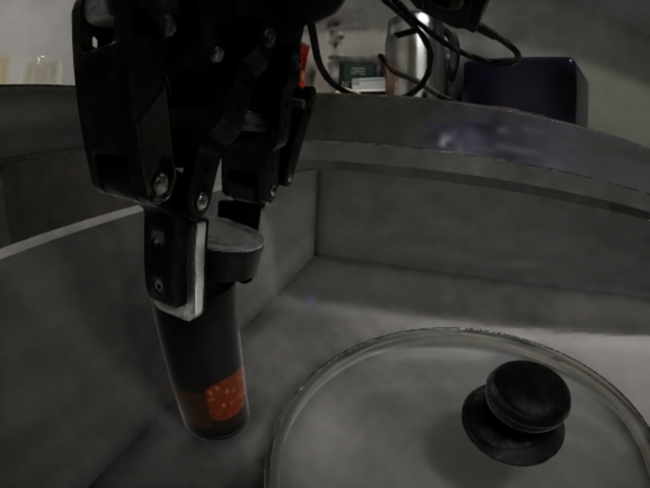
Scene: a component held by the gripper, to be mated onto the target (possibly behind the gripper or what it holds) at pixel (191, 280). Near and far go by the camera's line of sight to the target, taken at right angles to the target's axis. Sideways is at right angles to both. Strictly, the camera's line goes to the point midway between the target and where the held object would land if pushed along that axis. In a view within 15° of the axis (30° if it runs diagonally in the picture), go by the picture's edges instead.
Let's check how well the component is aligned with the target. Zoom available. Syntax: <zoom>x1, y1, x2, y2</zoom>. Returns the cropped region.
<zoom>80, 140, 330, 390</zoom>
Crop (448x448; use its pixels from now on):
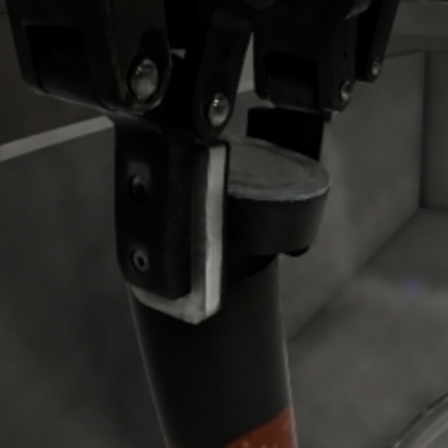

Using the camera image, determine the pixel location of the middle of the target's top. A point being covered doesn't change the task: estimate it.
[199, 251]

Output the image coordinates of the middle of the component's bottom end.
[235, 213]

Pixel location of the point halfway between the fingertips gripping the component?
[230, 278]

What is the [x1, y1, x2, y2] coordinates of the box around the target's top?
[123, 222, 277, 289]

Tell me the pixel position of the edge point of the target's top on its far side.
[199, 222]

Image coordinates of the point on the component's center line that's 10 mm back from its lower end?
[242, 172]

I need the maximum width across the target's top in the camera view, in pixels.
154

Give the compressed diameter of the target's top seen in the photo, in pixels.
65

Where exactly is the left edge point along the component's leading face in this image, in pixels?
[149, 202]

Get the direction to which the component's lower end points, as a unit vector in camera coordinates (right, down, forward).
[-0.27, 0.92, 0.27]

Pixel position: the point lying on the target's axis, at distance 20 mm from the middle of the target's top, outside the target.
[192, 175]

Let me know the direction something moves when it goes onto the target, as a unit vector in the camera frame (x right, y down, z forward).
[-0.05, 0.95, 0.30]

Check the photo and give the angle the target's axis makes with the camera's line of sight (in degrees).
66

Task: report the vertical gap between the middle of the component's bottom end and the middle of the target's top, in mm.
12.7

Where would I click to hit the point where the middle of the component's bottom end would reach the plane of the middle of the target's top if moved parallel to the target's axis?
[239, 263]

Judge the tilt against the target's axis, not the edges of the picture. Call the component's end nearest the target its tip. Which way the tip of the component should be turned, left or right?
It should be turned to the right.

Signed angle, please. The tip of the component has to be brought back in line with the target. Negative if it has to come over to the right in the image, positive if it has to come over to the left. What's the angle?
-13°

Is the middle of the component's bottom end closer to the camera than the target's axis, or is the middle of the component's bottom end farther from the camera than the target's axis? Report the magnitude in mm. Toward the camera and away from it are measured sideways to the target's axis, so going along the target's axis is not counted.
8.9 mm closer

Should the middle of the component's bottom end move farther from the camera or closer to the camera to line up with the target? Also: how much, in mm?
8.9 mm farther
